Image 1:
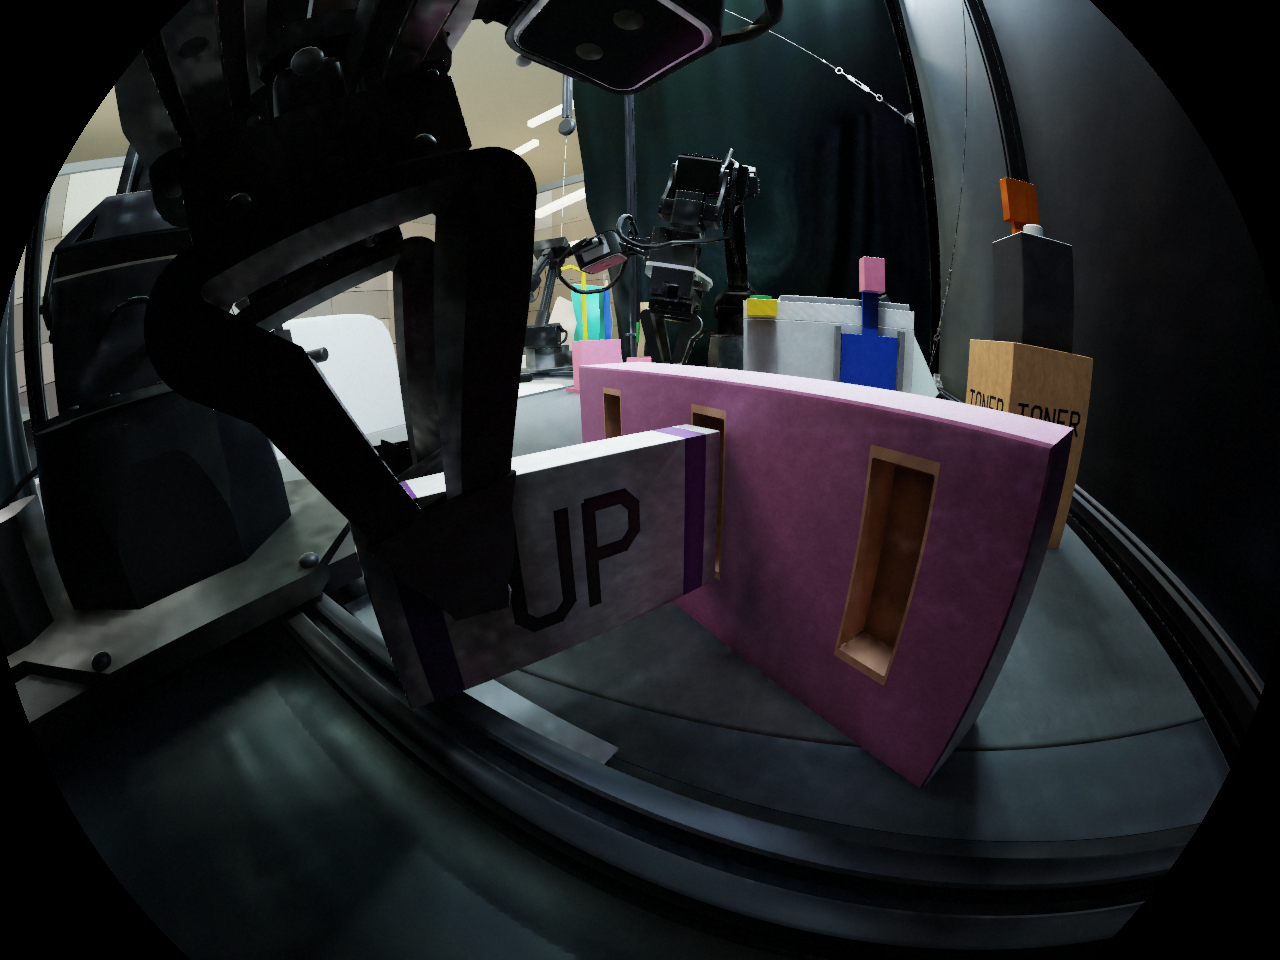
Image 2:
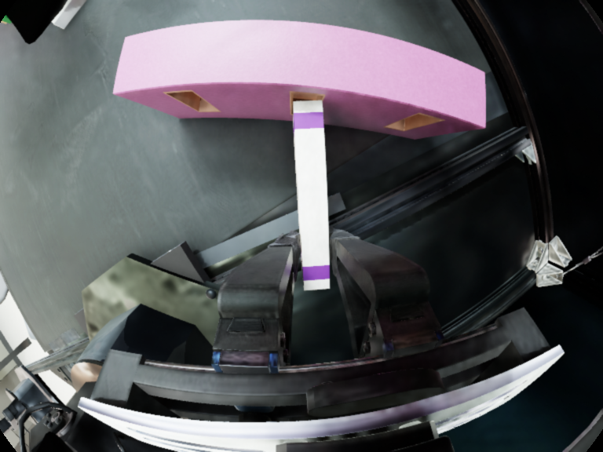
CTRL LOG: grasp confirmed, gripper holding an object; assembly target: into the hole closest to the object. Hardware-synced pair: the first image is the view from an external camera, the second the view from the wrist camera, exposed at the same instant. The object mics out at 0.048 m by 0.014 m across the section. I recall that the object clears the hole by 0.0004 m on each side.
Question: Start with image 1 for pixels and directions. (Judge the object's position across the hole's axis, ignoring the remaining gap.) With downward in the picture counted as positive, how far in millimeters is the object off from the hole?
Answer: +3 mm
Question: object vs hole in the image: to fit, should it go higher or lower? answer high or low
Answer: high
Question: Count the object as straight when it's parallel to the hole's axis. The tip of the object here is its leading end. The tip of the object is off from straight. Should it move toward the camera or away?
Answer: toward
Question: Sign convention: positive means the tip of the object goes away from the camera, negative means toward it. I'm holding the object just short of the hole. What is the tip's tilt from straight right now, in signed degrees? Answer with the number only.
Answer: 8
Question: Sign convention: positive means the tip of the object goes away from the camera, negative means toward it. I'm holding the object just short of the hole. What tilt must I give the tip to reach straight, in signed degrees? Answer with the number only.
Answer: -8
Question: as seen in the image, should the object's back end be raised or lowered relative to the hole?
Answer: it should be raised.
